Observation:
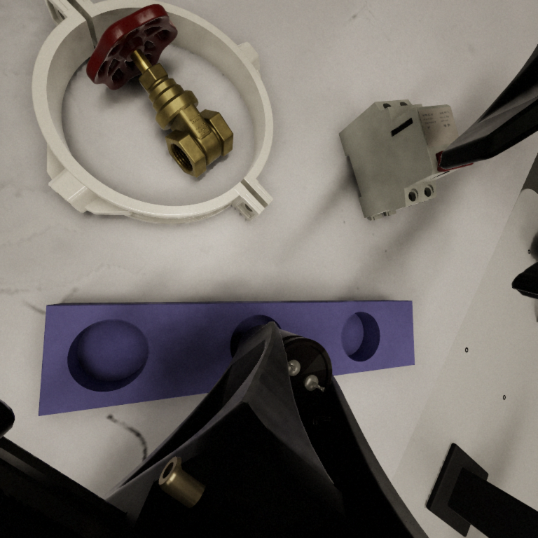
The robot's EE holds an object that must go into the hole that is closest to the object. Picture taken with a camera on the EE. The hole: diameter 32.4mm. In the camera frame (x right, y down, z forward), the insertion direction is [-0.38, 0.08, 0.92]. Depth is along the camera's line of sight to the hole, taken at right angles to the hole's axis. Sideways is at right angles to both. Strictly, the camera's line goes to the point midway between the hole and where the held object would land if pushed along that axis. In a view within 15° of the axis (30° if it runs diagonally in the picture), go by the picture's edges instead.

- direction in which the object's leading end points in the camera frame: [-0.36, 0.08, 0.93]
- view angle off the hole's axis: 23°

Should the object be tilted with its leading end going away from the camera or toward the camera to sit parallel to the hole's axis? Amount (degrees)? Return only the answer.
1° toward

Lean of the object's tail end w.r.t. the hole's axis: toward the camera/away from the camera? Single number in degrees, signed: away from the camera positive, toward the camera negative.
-1
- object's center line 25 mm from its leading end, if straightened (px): [279, 360]

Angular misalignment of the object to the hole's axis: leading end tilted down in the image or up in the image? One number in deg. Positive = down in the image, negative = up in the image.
-1
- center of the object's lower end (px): [261, 349]
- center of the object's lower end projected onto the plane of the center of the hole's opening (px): [261, 349]

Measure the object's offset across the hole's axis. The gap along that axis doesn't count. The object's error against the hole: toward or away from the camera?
Away

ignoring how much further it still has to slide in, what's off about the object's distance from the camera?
it's too far
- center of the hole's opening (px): [258, 344]
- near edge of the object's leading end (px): [240, 338]
